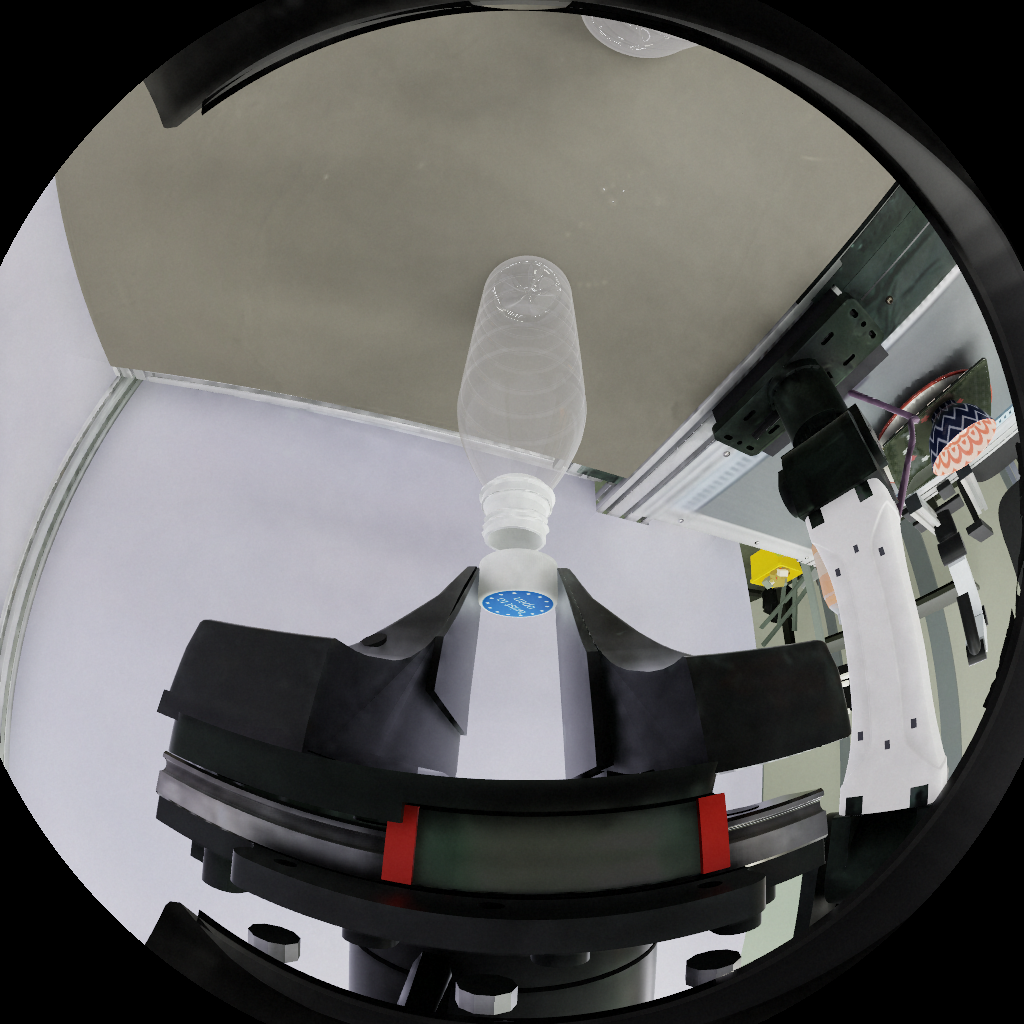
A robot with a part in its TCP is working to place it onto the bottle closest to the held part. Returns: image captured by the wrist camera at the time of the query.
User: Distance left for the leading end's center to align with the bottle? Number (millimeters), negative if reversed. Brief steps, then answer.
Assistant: Leading end at x=518, y=567, bottle at x=514, y=541
Gap along the axis ≈ 11.1 mm
Pushed straight on, it lands at x=519, y=542
Its miss has a component of 4.9 px right
Scale that way ≈ 2.5 px/mm
Offset = 4.9 / 2.5 = 2.0 mm
Final answer: 2.0

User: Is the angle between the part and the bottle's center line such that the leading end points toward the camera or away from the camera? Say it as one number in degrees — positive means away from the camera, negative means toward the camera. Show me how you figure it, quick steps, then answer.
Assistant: If it were straight, the part would be seen about 67° from end-on
It's seen about 63° from end-on
Its rear end leans 67 - 63 = 4° toward the camera, so its leading end points away from the camera
Final answer: 4

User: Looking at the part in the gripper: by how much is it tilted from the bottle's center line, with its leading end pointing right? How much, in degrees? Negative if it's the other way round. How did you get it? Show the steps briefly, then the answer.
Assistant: Leading end at x=518, y=567
10 mm back along its center line: x=517, y=591
If it were straight, that would be at x=517, y=592
The difference has a component of 0.8 px right
At about 2.66 px/mm, that's 0.8 / 2.66 = 0.3 mm
Its rear end leans asin(0.3 / 10) = 2° that way, so its leading end points left
Final answer: -2
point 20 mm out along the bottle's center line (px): x=512, y=589
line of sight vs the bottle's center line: 64 deg
